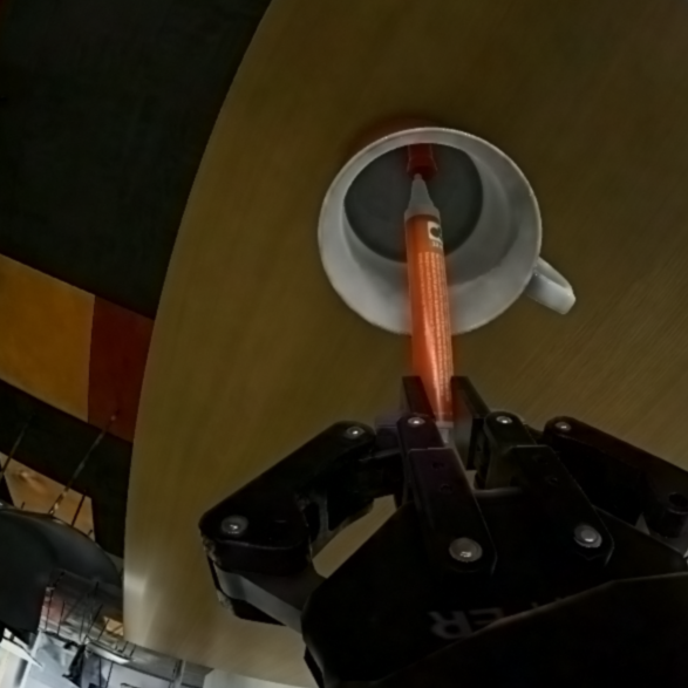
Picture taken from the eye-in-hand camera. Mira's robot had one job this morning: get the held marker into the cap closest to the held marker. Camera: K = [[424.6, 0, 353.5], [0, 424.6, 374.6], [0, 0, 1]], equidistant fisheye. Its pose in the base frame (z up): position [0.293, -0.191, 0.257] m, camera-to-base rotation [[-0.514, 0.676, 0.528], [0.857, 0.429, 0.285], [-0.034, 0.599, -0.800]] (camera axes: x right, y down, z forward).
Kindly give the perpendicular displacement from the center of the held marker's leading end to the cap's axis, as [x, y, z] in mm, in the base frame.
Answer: [1.9, 5.2, -3.7]

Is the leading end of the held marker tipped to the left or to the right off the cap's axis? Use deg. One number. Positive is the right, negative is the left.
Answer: -1

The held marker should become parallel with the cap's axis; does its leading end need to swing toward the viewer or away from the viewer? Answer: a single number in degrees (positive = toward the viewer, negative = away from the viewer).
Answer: 1

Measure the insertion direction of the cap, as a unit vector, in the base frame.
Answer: [-0.54, -0.35, -0.76]

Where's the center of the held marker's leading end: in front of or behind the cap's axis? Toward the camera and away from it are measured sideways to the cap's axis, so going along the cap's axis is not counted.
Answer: In front

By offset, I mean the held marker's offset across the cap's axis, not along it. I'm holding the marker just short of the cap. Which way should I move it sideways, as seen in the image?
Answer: Right.
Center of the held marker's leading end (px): (417, 175)
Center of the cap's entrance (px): (422, 173)
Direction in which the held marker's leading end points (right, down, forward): [0.00, -0.97, 0.24]
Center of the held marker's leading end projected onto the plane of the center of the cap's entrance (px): (416, 166)
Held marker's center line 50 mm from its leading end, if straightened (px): (424, 261)
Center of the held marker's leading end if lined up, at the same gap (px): (423, 182)
